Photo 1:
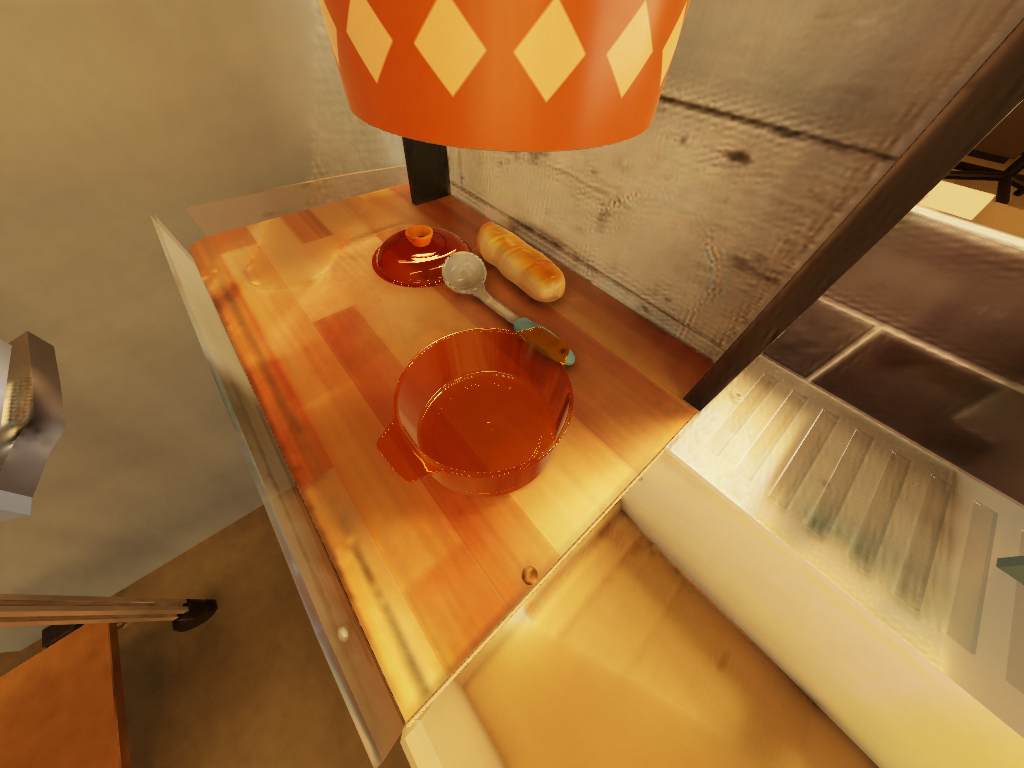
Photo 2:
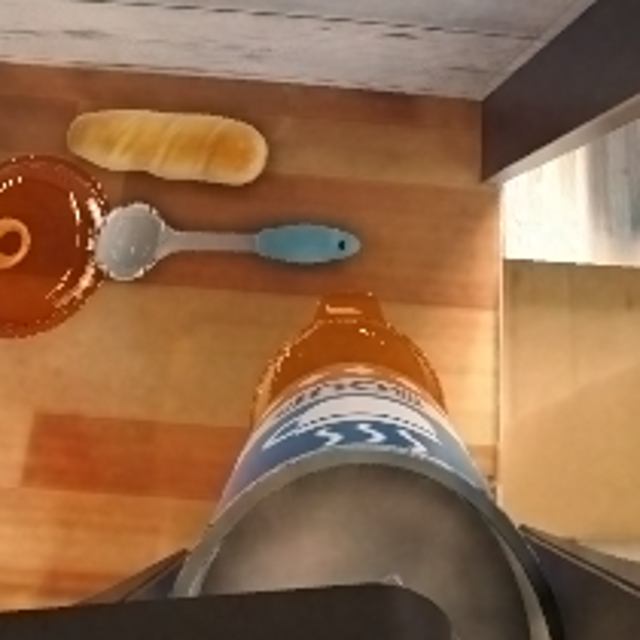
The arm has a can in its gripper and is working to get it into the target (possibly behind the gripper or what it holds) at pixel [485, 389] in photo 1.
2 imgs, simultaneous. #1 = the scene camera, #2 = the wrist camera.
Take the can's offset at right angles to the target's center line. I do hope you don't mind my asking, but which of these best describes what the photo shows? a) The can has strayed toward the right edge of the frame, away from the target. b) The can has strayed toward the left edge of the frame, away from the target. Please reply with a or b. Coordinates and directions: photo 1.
a
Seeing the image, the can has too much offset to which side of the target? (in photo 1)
The right
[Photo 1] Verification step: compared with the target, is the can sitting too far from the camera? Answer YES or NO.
YES
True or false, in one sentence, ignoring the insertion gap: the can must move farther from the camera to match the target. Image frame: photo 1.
False, it must not move farther from the camera.
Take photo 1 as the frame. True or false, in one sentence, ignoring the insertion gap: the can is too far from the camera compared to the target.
True, it is too far from the camera.
